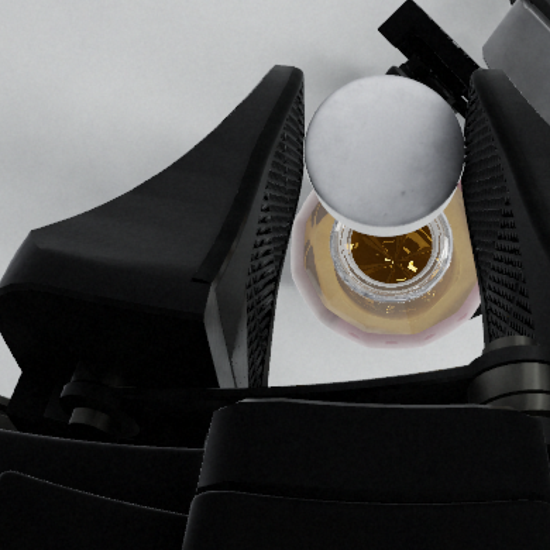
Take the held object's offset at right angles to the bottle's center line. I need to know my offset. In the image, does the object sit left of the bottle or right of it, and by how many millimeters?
Left of it, 1 mm
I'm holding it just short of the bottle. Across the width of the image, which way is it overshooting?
To the left.
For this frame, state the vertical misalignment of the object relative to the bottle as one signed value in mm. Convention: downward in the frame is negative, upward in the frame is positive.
+15 mm
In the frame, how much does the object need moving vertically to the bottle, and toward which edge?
15 mm, toward the bottom edge
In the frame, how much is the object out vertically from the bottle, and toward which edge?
15 mm, toward the top edge
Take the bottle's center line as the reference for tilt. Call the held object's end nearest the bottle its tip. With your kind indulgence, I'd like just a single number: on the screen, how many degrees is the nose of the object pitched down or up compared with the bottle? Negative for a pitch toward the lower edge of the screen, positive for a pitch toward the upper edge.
-5°
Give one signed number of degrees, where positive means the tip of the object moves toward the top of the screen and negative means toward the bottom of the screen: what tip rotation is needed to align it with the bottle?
5
